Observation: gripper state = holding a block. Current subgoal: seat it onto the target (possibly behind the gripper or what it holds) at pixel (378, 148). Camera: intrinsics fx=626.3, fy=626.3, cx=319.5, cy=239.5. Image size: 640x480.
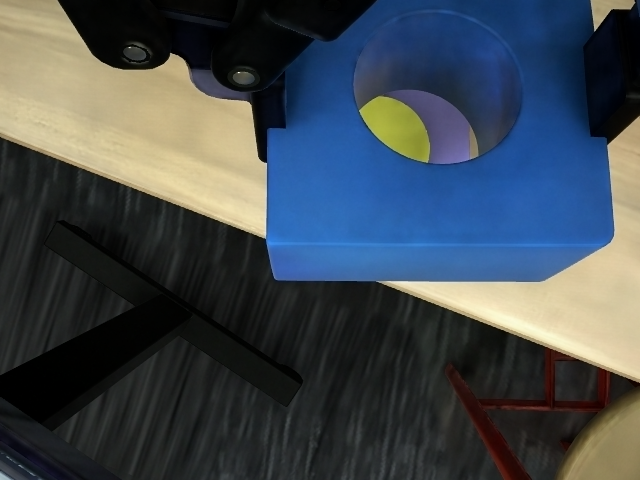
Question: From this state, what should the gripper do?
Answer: Swing the block's top 7° left and 20° down in the image, pivoting on its leading end. Shift the block 9.4 mm left and 3.4 mm up in the image. Then push it straight on.

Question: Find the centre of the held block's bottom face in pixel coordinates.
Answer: [409, 150]

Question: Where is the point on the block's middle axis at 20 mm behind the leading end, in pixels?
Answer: [422, 119]

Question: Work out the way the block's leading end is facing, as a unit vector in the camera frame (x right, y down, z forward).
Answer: [-0.03, 0.25, 0.97]

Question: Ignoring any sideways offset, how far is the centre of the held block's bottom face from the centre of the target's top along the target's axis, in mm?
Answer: Hard to tell when looking along the axis: about 46 to 70 mm. A side view would settle it.

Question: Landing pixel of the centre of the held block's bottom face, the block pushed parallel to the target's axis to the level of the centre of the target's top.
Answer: [404, 157]

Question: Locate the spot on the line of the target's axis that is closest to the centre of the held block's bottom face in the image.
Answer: [376, 138]
